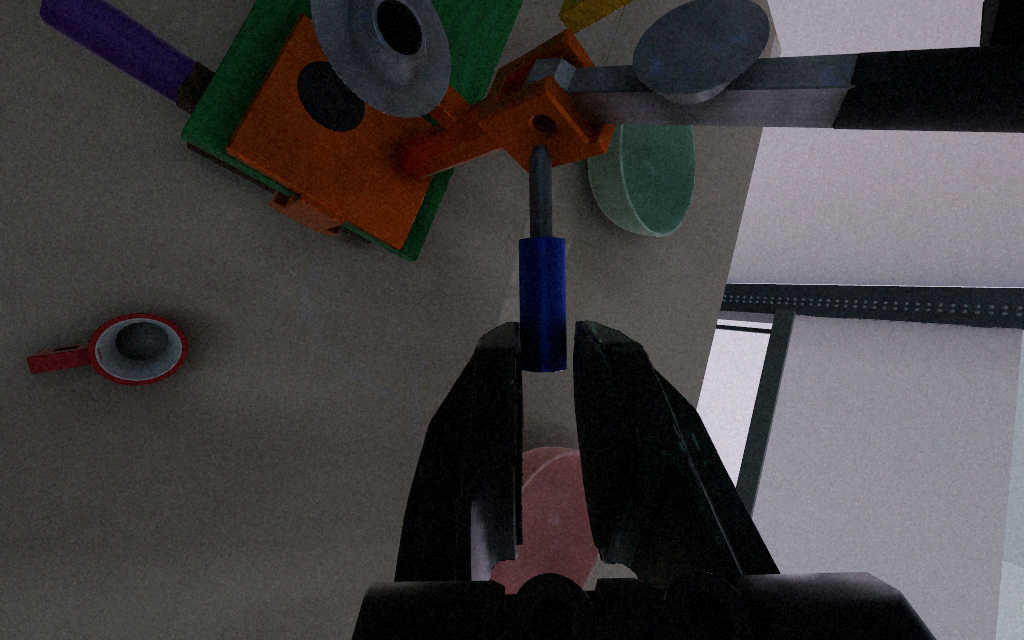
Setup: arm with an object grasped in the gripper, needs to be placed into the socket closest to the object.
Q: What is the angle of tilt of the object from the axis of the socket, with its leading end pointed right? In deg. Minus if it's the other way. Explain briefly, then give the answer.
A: Leading end at (540, 146)
50 mm back along its center line: (542, 337)
If it were straight, that would be at (471, 323)
The difference has a component of 74.3 px right
At about 3.94 px/mm, that's 74.3 / 3.94 = 18.9 mm
Its back end leans asin(18.9 / 50) = 22° that way, so its leading end points left
Answer: -22

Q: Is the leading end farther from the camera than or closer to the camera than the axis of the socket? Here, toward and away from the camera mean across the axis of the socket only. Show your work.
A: Leading end at (540, 146), socket at (543, 126)
Gap along the axis ≈ 3.0 mm
Pushed straight in, it lands at (543, 136)
Its miss has a component of 9.1 px farther from the camera
Scale that way ≈ 2.5 px/mm
Offset = 9.1 / 2.5 = 3.6 mm
Answer: farther

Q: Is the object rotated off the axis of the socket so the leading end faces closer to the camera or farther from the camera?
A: closer

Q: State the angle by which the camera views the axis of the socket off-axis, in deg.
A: 54°

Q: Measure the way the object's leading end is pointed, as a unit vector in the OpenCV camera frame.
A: [-0.02, -1.00, -0.04]

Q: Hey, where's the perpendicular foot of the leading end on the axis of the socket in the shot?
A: (540, 136)

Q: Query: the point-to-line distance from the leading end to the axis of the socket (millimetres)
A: 3.7 mm
